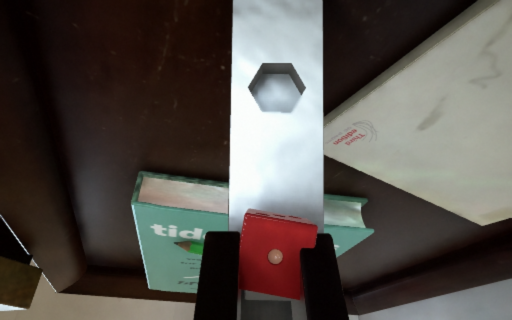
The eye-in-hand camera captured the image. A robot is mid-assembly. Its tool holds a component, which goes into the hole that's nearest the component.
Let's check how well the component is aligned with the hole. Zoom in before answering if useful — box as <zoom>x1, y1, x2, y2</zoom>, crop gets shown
<zoom>200, 120, 400, 320</zoom>
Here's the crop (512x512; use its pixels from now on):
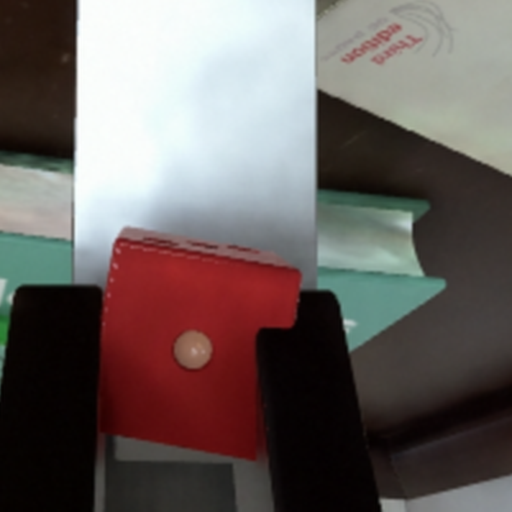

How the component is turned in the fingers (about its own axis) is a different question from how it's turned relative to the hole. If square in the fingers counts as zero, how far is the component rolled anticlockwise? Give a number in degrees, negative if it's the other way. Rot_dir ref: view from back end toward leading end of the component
-9.7

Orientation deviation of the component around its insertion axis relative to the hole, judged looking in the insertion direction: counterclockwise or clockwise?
clockwise

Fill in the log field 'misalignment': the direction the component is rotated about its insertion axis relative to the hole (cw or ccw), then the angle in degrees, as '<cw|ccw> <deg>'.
cw 9.2

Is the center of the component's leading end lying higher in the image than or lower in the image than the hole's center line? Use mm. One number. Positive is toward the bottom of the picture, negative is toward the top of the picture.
-7.6

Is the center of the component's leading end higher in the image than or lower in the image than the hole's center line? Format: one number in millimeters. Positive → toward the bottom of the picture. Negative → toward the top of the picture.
-7.6

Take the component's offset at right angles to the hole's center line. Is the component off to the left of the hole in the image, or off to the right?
It's off to the left.

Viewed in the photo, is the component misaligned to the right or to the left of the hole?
Left

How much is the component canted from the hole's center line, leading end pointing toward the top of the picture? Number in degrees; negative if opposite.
0.3

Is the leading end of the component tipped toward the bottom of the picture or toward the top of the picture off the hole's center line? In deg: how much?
up, 0.3 degrees

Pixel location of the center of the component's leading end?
(186, 317)

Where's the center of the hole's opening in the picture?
(193, 381)

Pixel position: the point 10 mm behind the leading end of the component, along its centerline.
(190, 338)

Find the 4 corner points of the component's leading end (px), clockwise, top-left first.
(122, 224), (277, 252), (251, 411), (94, 382)

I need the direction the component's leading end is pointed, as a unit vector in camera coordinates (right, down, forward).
[0.01, 0.08, 1.00]

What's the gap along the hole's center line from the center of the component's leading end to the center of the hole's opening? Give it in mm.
Hard to tell when looking along the axis: about 4 to 15 mm. A look from the side would settle it.

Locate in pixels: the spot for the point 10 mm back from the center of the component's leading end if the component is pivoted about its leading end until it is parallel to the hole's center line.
(190, 337)

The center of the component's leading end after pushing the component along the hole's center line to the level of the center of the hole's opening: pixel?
(183, 304)
